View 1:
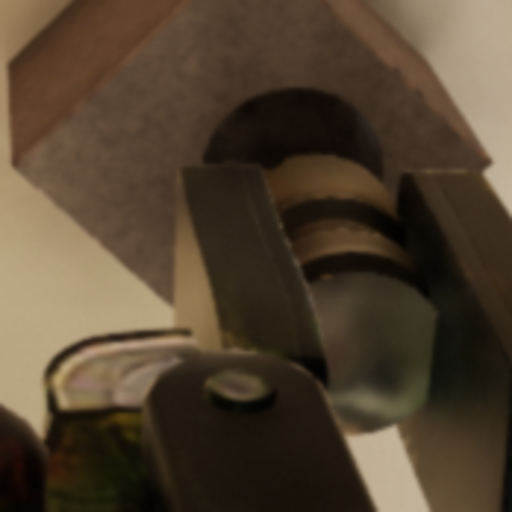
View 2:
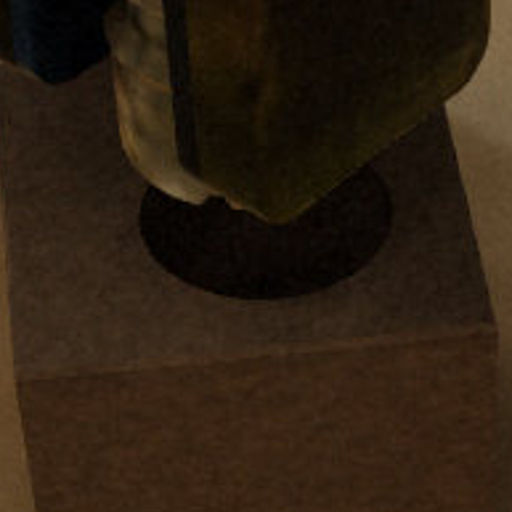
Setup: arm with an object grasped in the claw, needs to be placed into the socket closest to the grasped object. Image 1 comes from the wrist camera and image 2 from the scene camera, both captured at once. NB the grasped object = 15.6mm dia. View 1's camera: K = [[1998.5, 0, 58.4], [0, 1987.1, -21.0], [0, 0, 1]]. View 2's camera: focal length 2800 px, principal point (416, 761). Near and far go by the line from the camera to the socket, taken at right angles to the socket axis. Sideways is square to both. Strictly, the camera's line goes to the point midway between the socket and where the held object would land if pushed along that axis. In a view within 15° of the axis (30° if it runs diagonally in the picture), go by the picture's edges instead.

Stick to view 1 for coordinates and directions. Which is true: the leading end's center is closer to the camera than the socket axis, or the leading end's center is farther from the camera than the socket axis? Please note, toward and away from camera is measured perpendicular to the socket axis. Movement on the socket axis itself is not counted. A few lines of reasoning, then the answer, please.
View 1: leading end at (308, 228), socket at (292, 173)
View 2: leading end at (244, 139), socket at (266, 213)
Let g be the gap along the axis, d the offset away from view 1's camera, and s the offset to the right in view 1
s ≈ -0.4 mm
In view 1 it looks 5.0 mm out along the axis: 0.41 g + 0.91 d = 5.0
In view 2 it looks 4.7 mm out along the axis: 0.76 g - 0.61 d - 0.22 s = 4.7
Solving: g = 7.7 mm, d = 2.0 mm
Answer: farther
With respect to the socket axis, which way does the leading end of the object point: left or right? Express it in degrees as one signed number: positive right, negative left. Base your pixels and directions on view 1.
1
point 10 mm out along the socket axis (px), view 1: (309, 218)
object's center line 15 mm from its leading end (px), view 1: (336, 309)
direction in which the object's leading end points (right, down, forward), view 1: [-0.03, -0.32, 0.95]
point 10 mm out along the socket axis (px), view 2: (258, 90)
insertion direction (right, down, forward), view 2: [0.00, 0.62, 0.78]
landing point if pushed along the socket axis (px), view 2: (250, 231)
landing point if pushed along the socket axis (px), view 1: (295, 193)
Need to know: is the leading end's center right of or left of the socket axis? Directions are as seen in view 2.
left
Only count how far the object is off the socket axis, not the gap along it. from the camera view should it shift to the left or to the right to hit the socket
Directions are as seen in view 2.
to the right
